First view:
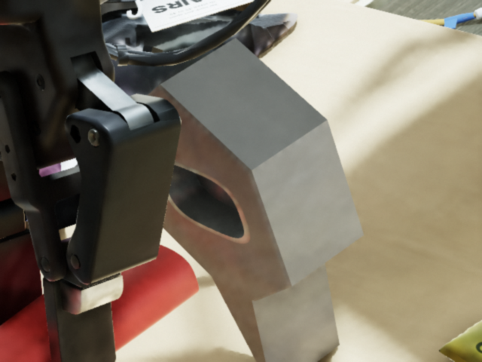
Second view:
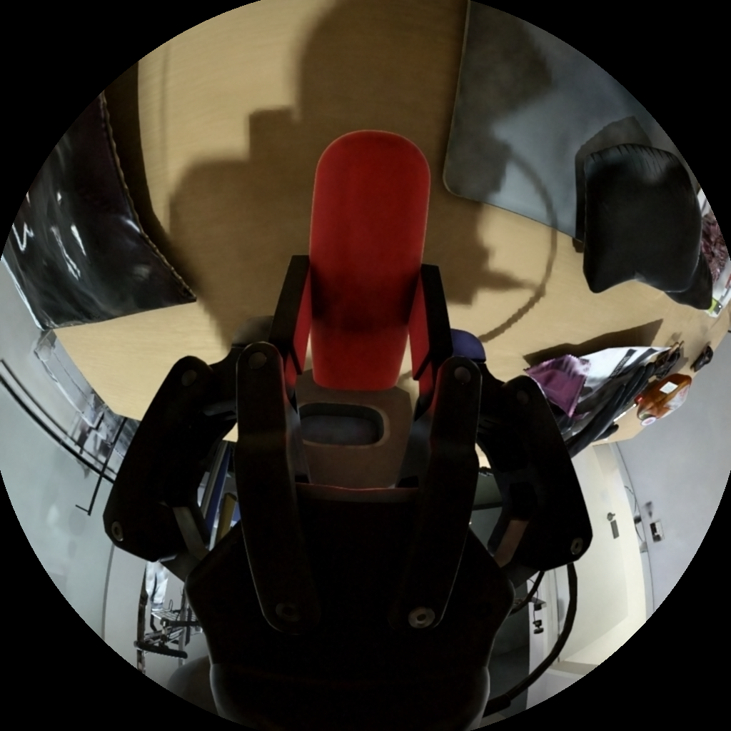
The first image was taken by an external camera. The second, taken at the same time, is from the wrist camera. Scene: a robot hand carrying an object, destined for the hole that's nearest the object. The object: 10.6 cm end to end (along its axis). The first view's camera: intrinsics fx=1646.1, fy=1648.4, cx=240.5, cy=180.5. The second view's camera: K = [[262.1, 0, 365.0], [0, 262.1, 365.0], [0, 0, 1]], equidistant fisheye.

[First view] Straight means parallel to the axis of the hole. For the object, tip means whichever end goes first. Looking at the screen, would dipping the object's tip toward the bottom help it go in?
Yes

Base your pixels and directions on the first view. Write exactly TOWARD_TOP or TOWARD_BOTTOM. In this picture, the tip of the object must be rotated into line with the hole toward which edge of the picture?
TOWARD_BOTTOM

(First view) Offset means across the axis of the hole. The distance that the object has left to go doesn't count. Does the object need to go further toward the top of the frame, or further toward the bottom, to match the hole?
Further toward the top

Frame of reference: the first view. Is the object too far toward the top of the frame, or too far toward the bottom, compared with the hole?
Too far toward the bottom

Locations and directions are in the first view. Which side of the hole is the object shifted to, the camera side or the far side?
The far side, 13.9 mm.

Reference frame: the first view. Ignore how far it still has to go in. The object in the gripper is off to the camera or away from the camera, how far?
Away from the camera, 13.9 mm.

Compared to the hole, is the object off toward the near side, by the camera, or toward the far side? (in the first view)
Toward the far side, 13.9 mm.

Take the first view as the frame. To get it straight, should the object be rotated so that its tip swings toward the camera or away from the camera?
Toward the camera

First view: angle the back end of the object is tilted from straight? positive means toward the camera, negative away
+4°
